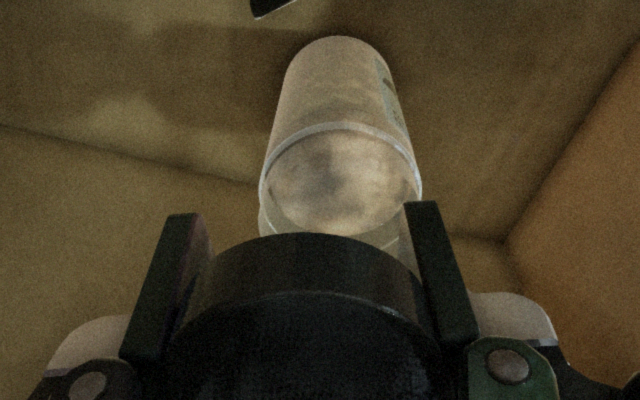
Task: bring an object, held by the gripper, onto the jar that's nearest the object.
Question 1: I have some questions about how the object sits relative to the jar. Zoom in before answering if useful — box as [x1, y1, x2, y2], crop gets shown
[130, 30, 500, 400]
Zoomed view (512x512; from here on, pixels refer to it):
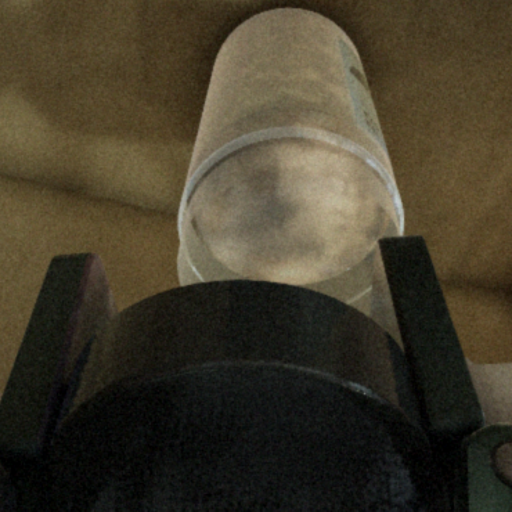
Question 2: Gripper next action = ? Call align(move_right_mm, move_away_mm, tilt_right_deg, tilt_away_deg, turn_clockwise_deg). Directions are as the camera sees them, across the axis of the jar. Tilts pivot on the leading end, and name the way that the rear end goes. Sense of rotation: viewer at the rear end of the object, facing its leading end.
align(7.0, 2.3, 0, -1, 0)
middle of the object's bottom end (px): (244, 408)
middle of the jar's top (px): (291, 273)
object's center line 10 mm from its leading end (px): (241, 477)
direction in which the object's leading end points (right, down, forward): [0.01, -0.59, 0.81]
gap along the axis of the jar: 31.4 mm
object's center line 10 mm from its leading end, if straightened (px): (241, 476)
